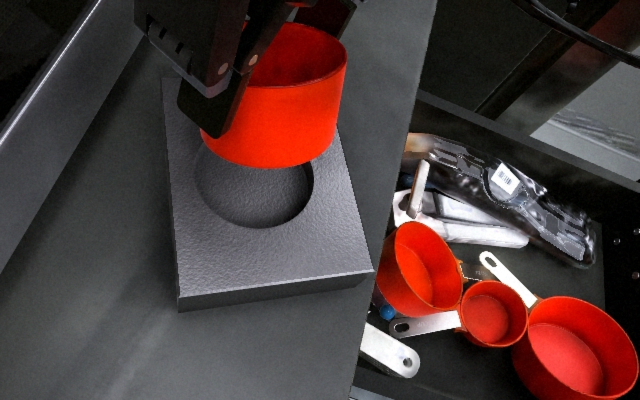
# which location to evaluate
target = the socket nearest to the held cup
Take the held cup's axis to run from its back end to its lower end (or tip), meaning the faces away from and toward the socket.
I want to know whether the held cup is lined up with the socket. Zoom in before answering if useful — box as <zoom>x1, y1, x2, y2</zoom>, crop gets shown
<zoom>100, 10, 400, 310</zoom>
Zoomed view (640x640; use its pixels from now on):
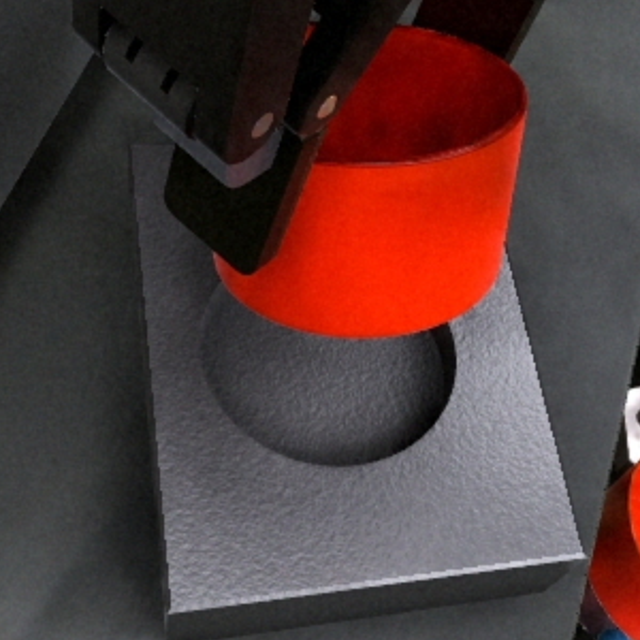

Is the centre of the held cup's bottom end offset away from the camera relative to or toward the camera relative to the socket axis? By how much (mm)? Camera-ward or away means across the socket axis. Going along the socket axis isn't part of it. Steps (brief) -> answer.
Lower end at (359, 258), socket at (332, 347)
Gap along the axis ≈ 39.0 mm
Pushed straight in, it lands at (332, 345)
Its miss has a component of 2.1 px away from the camera
Scale that way ≈ 3.46 px/mm
Offset = 2.1 / 3.46 = 0.6 mm
Answer: away, 0.6 mm

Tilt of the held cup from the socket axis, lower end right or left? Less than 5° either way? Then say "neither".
right

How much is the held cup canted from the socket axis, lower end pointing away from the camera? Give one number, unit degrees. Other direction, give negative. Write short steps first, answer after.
Lower end at (359, 258)
30 mm back along its center line: (359, 128)
If it were straight, that would be at (386, 171)
The difference has a component of 40.8 px away from the camera
At about 3.98 px/mm, that's 40.8 / 3.98 = 10.3 mm
Its back end leans asin(10.3 / 30) = 20° that way, so its lower end points toward the camera
Answer: -20

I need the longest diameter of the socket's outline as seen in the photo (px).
260 px

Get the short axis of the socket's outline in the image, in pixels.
222 px

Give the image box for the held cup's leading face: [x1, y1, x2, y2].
[217, 189, 497, 342]
